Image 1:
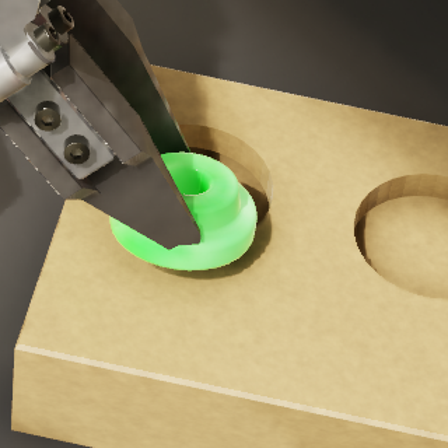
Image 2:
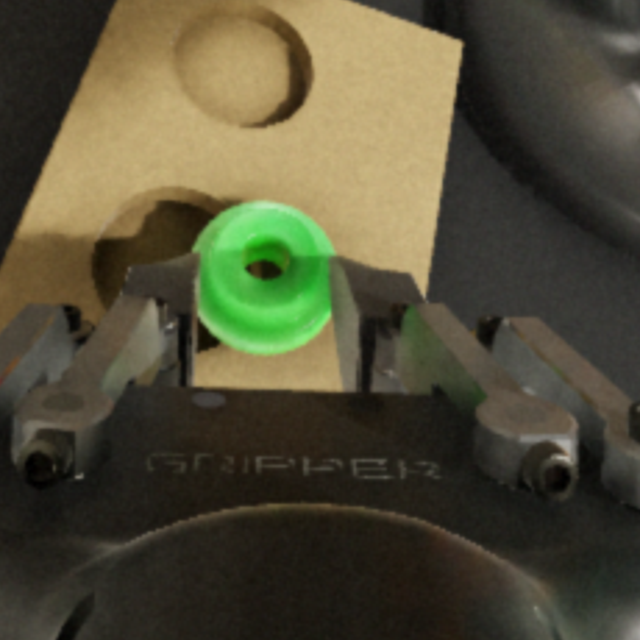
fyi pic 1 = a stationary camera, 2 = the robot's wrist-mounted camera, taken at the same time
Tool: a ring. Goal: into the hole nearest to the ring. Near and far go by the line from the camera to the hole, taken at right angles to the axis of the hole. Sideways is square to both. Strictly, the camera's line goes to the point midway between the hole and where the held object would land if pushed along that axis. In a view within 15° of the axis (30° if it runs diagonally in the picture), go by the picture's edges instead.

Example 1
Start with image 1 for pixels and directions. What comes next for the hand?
Tilt the ring's rear end 12° closer to the camera, pivoting on its leading end. Move the ring 18.6 mm farther from the camera. Then guide it straight in.

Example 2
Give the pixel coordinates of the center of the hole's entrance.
[191, 183]

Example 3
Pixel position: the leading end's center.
[181, 227]

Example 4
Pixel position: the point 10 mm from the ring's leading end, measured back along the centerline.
[186, 191]

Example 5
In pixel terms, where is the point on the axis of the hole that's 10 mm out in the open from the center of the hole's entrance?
[195, 154]

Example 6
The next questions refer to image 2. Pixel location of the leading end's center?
[262, 281]

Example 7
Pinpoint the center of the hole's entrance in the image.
[177, 266]

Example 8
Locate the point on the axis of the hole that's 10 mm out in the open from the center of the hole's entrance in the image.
[186, 249]

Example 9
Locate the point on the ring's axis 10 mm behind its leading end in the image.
[264, 261]

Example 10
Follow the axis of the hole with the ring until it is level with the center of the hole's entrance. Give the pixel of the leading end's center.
[257, 289]

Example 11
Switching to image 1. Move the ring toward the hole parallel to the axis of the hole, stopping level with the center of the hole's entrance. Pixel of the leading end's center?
[179, 242]

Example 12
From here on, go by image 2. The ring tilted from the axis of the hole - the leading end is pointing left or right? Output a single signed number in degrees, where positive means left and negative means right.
-12

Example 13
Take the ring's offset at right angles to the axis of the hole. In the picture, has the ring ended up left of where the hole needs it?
No

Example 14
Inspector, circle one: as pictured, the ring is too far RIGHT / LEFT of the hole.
Right
